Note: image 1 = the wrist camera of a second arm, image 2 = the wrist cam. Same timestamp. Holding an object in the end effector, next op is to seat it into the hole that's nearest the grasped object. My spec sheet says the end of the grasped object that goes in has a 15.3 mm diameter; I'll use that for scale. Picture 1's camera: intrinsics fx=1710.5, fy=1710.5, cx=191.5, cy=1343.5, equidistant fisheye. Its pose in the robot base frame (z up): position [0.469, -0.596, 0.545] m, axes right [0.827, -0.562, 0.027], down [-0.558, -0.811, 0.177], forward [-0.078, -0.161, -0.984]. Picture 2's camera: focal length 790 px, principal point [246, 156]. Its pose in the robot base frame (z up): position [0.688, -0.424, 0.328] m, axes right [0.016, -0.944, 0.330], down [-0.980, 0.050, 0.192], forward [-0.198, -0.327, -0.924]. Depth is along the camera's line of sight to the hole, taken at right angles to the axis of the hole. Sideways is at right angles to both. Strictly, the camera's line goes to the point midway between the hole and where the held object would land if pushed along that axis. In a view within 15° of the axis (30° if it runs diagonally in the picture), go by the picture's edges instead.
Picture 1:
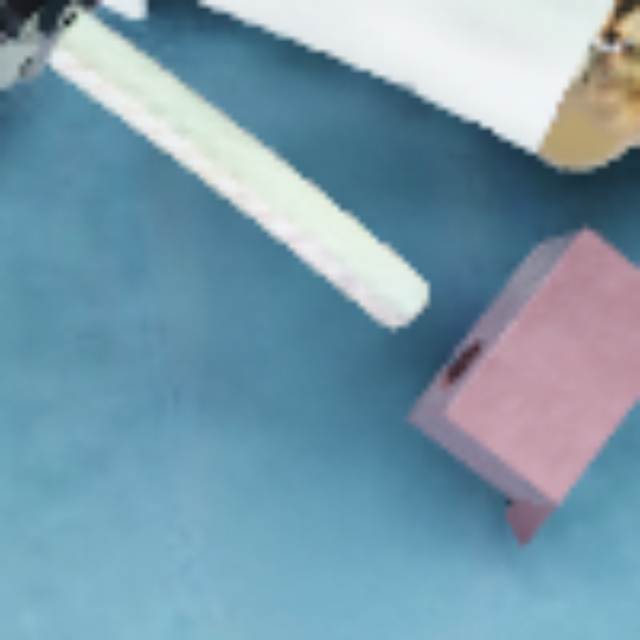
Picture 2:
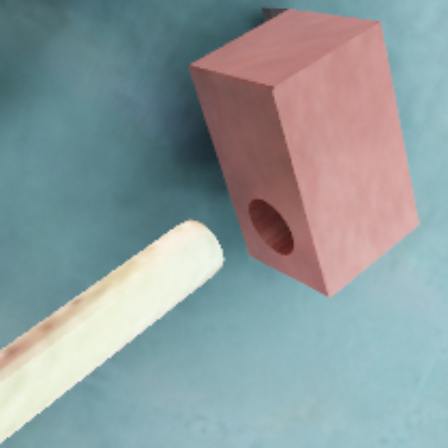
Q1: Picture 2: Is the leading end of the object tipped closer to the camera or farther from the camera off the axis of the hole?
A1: farther

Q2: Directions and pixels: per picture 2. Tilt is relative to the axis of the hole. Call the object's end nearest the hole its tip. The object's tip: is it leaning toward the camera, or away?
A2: away

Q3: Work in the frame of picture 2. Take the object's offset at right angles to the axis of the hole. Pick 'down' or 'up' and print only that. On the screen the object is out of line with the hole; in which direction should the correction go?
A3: down
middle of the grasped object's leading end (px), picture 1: [412, 310]
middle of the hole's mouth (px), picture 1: [460, 365]
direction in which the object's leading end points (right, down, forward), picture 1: [0.76, 0.42, 0.49]
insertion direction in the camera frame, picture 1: [0.81, 0.44, 0.39]
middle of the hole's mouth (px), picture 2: [270, 227]
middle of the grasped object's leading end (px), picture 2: [206, 242]
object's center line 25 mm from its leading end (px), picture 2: [131, 298]
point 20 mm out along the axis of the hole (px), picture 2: [213, 268]
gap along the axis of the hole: 17.4 mm
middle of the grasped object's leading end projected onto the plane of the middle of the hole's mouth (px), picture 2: [256, 207]
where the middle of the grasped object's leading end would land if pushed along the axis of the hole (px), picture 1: [467, 351]

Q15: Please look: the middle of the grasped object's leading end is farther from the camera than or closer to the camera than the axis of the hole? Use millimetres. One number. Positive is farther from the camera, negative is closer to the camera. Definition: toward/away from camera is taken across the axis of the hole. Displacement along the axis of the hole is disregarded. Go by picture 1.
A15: 5.2

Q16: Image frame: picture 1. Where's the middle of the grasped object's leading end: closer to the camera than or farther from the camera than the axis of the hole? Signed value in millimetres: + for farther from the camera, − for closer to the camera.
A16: 5.2
